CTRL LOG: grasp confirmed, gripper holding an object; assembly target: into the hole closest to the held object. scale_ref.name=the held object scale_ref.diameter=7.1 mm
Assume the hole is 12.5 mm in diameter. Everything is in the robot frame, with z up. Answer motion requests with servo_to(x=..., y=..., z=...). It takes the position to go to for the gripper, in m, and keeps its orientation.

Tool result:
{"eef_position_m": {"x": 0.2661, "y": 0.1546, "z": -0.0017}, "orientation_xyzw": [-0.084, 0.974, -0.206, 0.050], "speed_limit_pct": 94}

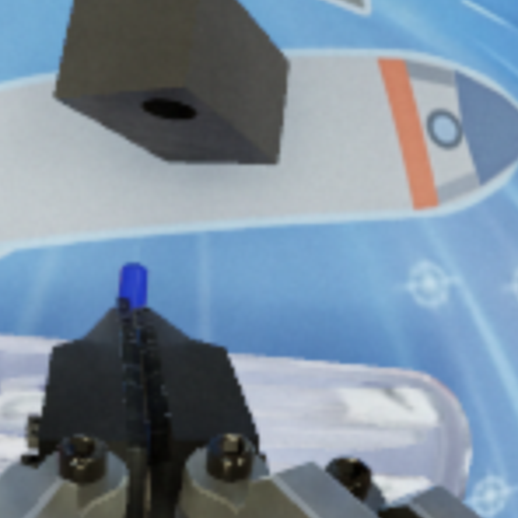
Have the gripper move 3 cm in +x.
servo_to(x=0.2961, y=0.1546, z=-0.0017)

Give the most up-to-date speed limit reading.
94%
